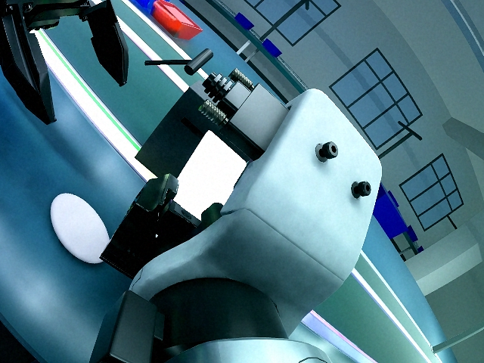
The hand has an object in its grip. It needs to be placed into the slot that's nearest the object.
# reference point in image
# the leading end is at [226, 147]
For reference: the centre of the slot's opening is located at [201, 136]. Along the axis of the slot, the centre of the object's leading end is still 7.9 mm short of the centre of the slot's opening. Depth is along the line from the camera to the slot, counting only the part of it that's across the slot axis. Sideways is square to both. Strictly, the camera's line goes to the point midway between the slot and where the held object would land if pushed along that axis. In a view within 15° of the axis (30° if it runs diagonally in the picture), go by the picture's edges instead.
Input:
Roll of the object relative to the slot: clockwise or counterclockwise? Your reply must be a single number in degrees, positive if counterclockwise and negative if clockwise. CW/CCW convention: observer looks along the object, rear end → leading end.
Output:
+1
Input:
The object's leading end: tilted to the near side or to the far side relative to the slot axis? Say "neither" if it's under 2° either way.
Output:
neither
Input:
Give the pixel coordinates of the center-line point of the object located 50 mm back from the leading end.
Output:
[217, 171]
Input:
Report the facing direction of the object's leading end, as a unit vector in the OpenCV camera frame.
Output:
[0.13, -0.55, 0.83]
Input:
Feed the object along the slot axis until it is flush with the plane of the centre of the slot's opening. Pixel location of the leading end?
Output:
[228, 144]
